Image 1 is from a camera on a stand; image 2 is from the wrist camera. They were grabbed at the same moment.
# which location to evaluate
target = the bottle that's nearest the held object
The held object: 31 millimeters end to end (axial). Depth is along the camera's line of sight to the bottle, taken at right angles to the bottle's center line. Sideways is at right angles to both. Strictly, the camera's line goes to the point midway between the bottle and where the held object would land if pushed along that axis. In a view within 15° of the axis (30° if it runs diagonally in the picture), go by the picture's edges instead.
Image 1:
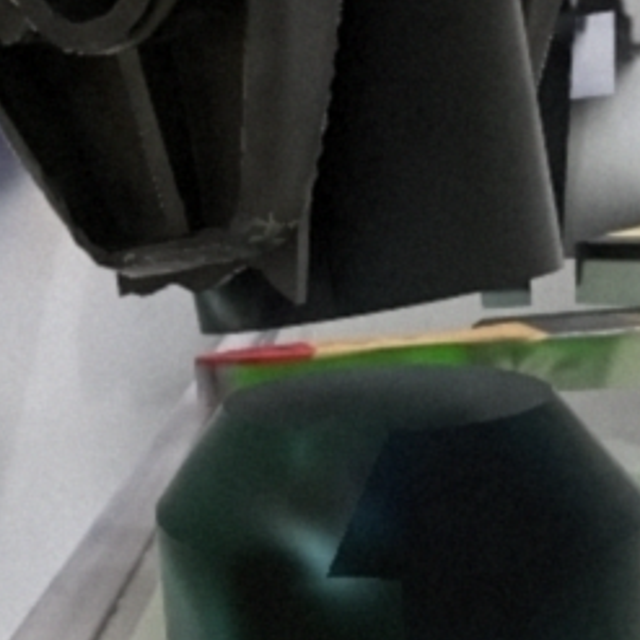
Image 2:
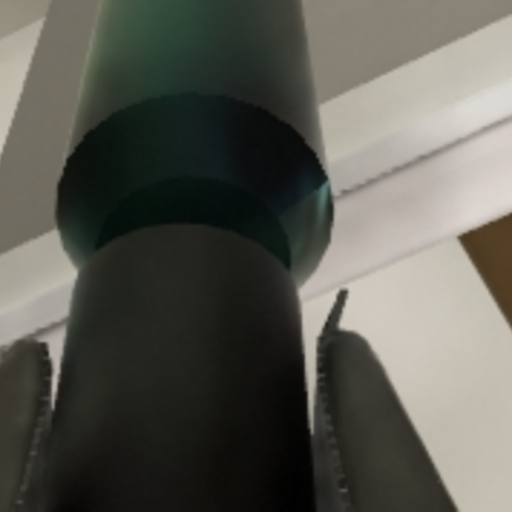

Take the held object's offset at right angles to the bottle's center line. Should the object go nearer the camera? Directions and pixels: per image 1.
Yes
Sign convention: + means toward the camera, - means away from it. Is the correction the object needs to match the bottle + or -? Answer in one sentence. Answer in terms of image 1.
The correction is +.
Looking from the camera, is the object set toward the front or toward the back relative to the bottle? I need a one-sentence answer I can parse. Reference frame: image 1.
It is set toward the back.
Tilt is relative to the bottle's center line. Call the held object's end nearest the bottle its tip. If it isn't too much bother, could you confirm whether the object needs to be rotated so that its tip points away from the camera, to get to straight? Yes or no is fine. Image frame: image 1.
Yes
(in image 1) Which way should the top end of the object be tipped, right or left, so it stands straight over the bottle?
It should be tipped right.
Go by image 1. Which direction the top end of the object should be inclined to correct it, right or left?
It should be inclined to the right.
